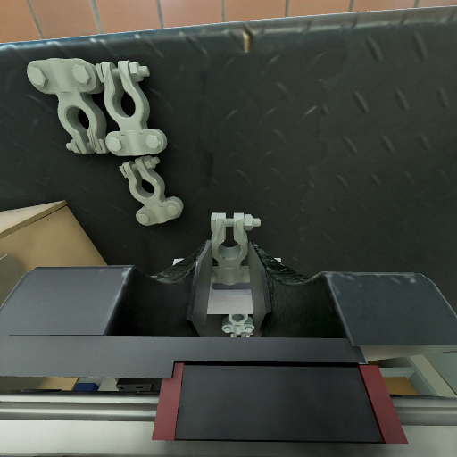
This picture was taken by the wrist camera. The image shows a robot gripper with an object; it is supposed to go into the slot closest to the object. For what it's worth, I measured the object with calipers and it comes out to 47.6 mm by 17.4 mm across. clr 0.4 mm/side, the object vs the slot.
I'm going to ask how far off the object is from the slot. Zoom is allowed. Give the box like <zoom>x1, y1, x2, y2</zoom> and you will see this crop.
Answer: <zoom>160, 200, 280, 320</zoom>
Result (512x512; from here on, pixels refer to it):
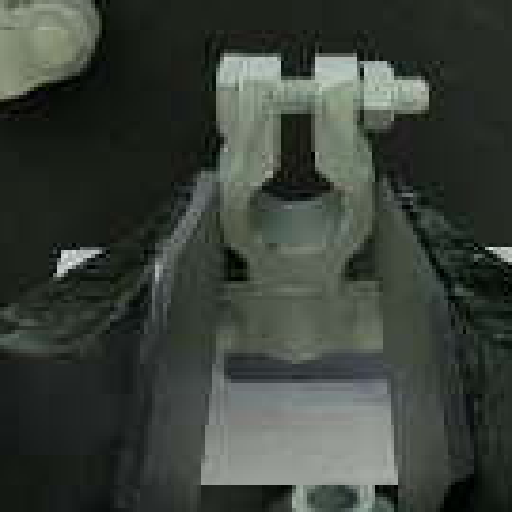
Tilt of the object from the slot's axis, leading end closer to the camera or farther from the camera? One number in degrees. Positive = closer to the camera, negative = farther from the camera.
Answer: +13
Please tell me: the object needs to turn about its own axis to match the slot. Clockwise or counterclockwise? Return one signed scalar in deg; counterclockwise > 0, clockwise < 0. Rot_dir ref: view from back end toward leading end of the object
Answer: -1
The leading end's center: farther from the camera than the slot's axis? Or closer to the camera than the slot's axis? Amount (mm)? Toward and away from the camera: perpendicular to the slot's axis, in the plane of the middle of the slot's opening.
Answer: Closer, 1 mm
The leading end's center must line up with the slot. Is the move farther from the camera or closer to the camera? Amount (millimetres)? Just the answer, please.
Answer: Farther, 1 mm
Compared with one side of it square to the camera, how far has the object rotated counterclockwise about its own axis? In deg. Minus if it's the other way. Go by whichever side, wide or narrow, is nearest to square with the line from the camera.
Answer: +1
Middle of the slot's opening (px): [331, 340]
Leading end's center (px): [295, 332]
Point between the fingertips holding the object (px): [296, 166]
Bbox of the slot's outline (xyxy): [211, 301, 454, 382]
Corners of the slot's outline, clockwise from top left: [217, 303], [442, 301], [454, 380], [211, 382]
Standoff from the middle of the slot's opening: 5 mm
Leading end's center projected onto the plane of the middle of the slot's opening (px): [295, 343]
